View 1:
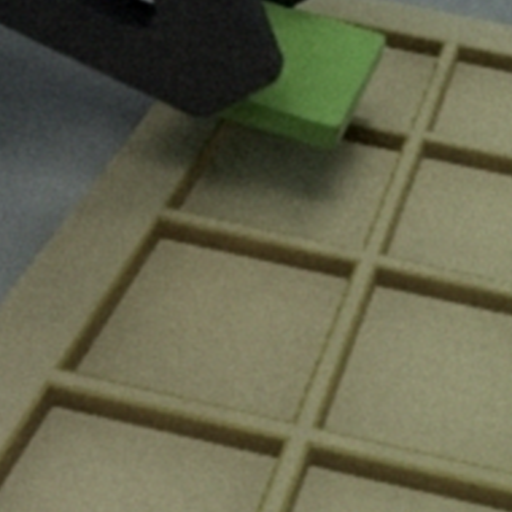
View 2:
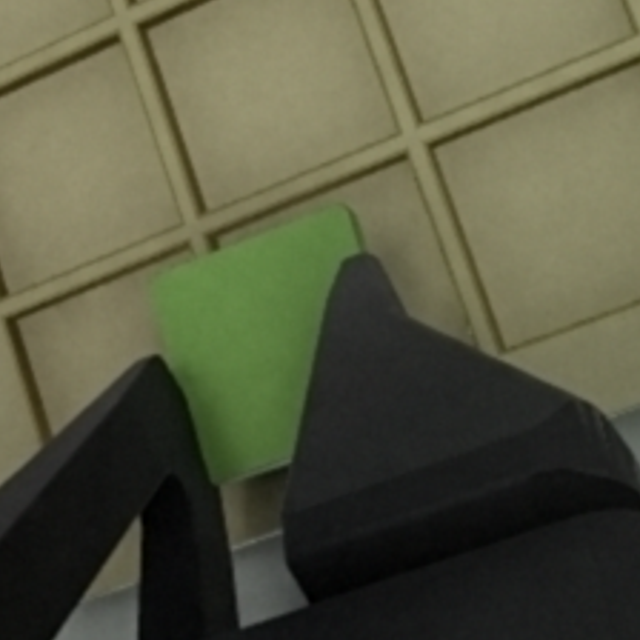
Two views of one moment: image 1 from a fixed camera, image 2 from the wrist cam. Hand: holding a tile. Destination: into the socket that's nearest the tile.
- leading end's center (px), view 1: (272, 75)
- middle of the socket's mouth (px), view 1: (295, 168)
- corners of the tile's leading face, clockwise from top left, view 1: (219, 7), (383, 57), (334, 152), (146, 94)
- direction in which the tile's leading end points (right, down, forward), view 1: [-0.23, 0.76, 0.60]
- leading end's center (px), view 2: (285, 348)
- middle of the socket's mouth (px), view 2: (338, 295)
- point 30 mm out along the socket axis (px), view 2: (254, 277)
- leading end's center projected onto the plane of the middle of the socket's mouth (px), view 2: (314, 350)
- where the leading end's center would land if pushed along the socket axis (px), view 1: (270, 141)
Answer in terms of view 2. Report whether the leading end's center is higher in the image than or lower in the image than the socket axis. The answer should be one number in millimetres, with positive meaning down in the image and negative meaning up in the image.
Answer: 6.9
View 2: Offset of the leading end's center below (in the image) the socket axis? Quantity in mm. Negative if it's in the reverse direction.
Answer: 6.9
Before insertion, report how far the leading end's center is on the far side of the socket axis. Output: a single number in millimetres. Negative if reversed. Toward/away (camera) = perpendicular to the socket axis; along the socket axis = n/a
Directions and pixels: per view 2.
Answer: 2.0
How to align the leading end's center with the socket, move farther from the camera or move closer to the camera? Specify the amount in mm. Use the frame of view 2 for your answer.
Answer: 2.0 mm closer
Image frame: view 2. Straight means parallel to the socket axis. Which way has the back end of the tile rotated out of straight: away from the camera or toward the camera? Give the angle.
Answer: Away from the camera, 3°
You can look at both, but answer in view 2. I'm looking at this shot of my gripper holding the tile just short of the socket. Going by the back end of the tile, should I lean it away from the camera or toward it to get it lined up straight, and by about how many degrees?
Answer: Toward the camera, 3°
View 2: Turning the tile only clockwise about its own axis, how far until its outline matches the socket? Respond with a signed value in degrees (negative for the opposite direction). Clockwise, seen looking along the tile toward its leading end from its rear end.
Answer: -1
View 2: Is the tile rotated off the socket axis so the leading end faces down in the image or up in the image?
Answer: down
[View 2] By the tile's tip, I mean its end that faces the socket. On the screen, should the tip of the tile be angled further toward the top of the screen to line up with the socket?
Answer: Yes
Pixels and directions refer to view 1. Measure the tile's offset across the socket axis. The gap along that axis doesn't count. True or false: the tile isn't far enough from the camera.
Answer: False
